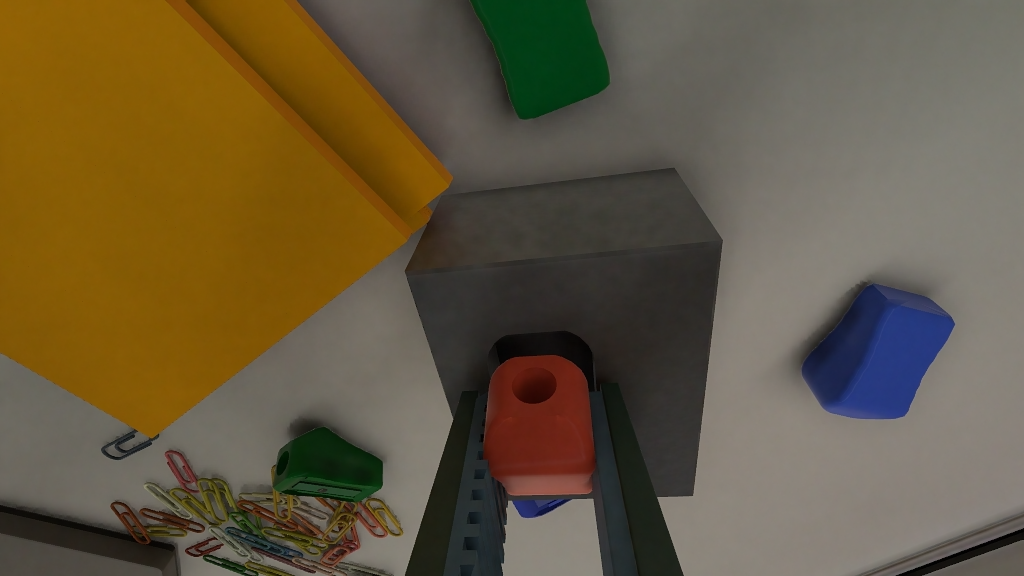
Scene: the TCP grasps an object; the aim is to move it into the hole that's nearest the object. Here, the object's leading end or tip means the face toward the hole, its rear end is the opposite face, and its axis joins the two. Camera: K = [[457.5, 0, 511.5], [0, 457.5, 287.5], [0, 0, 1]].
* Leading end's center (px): [542, 410]
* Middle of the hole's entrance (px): [545, 398]
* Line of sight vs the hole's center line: 48°
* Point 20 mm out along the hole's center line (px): [545, 482]
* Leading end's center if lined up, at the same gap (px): [545, 408]
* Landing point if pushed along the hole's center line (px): [542, 400]

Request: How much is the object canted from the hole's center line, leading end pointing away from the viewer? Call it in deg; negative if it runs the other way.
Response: -6

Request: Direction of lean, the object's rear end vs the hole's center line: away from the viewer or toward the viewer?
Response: Away

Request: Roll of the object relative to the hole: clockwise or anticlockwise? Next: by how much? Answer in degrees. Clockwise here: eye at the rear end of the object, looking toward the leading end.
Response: Clockwise, 1°

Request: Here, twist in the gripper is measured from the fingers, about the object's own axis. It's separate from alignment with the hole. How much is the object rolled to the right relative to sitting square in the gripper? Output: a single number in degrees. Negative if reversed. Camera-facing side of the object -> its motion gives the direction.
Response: -1

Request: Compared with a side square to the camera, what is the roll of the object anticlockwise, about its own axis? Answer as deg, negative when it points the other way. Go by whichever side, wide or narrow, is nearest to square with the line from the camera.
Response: 5
